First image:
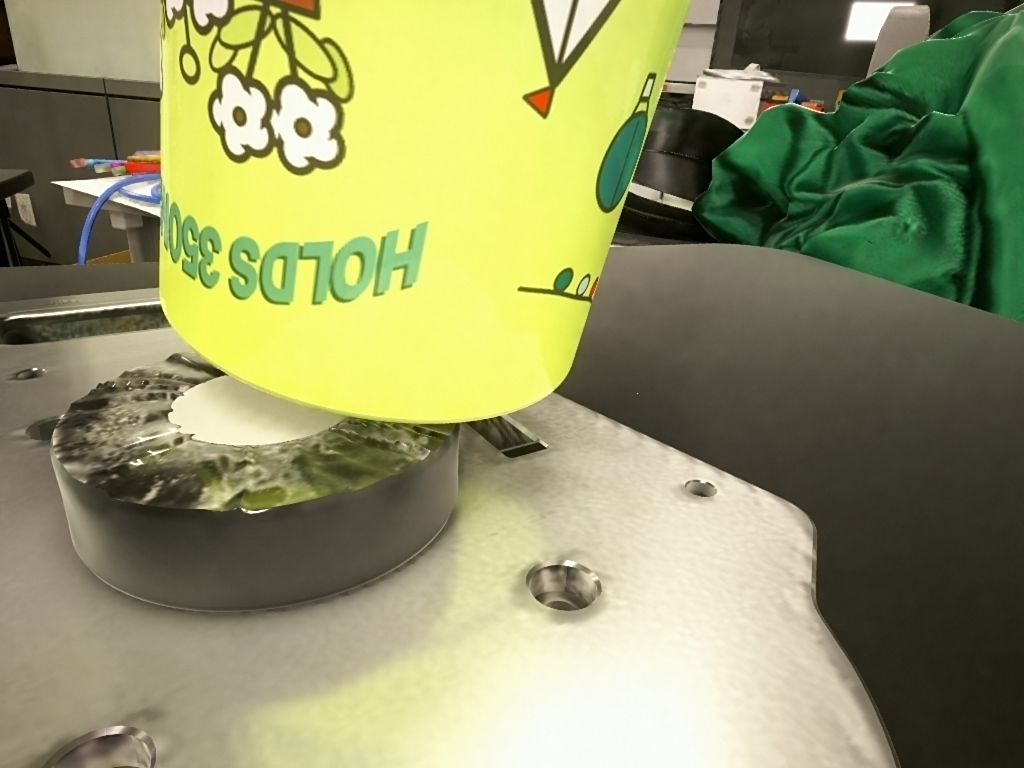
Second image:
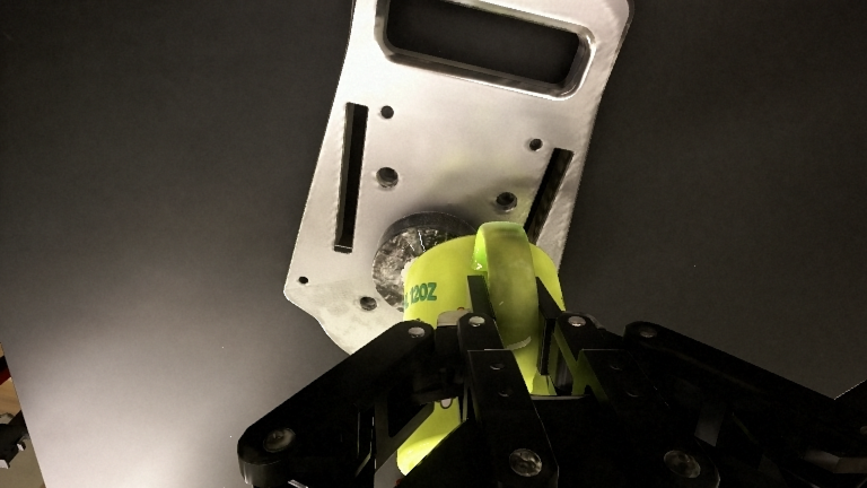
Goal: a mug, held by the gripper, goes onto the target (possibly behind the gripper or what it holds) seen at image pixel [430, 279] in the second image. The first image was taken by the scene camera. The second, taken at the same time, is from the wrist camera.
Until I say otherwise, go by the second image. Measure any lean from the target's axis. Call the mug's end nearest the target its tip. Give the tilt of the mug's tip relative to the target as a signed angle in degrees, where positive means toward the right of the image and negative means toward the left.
-3°
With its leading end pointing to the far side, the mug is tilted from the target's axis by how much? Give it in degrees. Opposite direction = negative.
-13
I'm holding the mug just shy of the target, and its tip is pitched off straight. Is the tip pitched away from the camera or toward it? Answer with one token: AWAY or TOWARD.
TOWARD
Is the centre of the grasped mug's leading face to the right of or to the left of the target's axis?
Right
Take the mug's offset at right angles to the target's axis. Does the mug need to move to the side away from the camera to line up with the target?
Yes
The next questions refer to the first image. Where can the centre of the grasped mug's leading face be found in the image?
(381,308)
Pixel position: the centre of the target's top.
(273,400)
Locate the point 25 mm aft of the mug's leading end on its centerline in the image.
(400,197)
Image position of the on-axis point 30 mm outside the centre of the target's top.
(259,242)
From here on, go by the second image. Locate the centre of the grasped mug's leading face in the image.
(479,284)
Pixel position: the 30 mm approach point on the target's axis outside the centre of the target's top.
(427,314)
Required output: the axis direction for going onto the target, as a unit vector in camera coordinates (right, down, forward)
[0.05, -0.57, 0.82]
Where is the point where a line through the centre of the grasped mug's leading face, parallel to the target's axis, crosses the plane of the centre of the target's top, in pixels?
(479,272)
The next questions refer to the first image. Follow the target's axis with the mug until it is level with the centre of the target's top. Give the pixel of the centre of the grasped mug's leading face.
(382,357)
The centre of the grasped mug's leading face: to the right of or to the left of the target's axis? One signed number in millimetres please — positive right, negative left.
+22.1
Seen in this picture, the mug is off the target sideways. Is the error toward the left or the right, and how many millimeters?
Toward the right, 22.1 mm
